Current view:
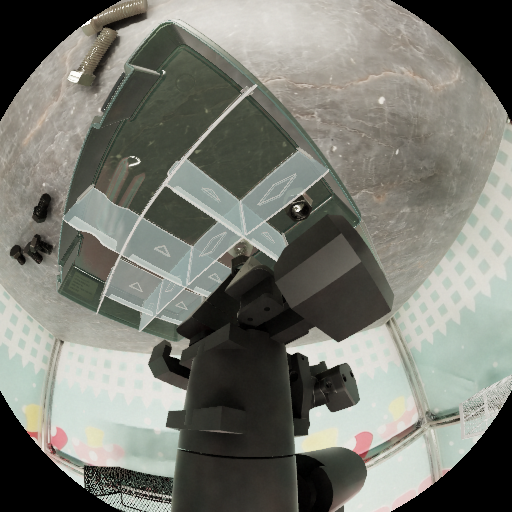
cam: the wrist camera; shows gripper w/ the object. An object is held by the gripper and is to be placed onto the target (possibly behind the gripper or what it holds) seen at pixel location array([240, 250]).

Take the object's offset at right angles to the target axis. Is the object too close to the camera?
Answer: No.

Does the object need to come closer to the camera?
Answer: Yes.

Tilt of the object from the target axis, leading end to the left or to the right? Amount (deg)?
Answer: 1° left

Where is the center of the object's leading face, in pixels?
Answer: (241, 263)

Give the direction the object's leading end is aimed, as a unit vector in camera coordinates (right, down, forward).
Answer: [-0.14, -0.66, 0.74]

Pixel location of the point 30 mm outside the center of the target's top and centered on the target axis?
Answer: (243, 273)

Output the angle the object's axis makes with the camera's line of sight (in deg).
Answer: 44

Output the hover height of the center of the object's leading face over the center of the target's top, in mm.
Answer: 16

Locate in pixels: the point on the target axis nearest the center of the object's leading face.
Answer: (241, 261)

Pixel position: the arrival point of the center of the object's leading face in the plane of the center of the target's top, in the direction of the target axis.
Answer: (240, 252)
